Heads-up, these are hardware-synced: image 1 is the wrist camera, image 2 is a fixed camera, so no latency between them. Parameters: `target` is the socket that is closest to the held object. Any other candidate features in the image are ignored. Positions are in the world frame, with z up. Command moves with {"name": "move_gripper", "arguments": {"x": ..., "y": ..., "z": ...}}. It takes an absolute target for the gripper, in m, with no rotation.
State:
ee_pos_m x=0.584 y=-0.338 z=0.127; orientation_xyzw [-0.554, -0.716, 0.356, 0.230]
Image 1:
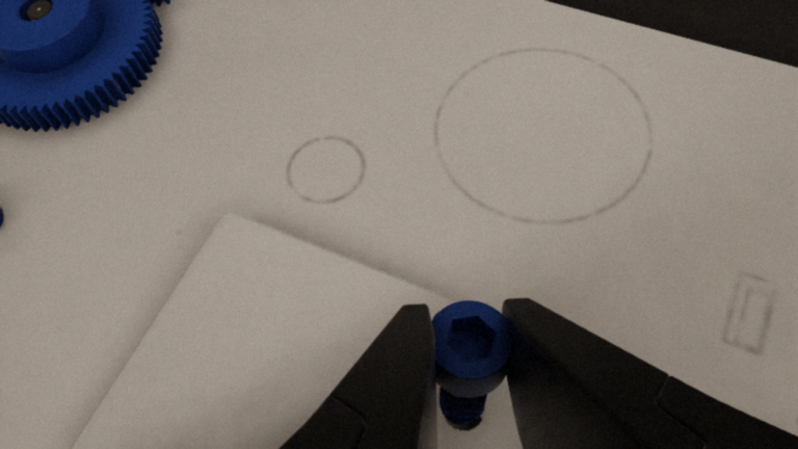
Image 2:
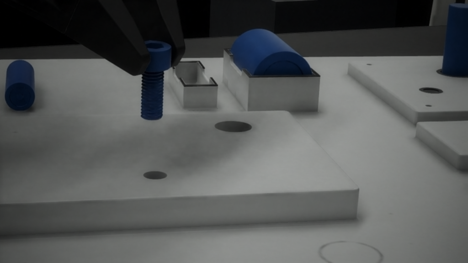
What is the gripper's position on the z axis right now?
0.127

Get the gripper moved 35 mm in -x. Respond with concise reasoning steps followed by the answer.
Now at x=0.584 y=-0.338 z=0.127
Move by x=-0.035 y=0.000 z=0.000
x: 0.584 - 0.035 = 0.549
y: -0.338 + 0.000 = -0.338
z: 0.127 + 0.000 = 0.127
Answer: {"name": "move_gripper", "arguments": {"x": 0.549, "y": -0.338, "z": 0.127}}
